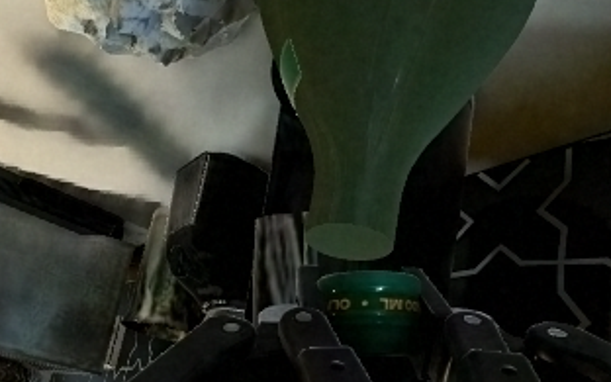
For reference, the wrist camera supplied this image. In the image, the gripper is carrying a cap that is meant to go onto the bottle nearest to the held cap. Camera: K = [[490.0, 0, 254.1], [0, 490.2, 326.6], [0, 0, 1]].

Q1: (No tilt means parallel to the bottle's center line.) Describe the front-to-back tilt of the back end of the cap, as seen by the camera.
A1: Leaning away from the camera

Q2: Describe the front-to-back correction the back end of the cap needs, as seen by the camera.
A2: Leaning toward the camera

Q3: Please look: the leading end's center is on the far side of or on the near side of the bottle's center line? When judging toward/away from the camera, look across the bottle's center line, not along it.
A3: far side

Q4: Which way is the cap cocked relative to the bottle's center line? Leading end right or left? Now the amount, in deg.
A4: left, 9 deg

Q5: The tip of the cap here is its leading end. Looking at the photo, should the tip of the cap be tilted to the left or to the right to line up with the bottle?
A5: To the right.
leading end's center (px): (367, 279)
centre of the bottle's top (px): (348, 243)
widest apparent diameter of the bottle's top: 89 px
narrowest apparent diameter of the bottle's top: 35 px
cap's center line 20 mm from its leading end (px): (367, 344)
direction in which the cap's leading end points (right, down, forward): [0.02, -1.00, 0.07]
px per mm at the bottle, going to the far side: 1.4
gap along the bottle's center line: 5.2 mm
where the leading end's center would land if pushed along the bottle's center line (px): (369, 263)
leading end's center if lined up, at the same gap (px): (345, 260)
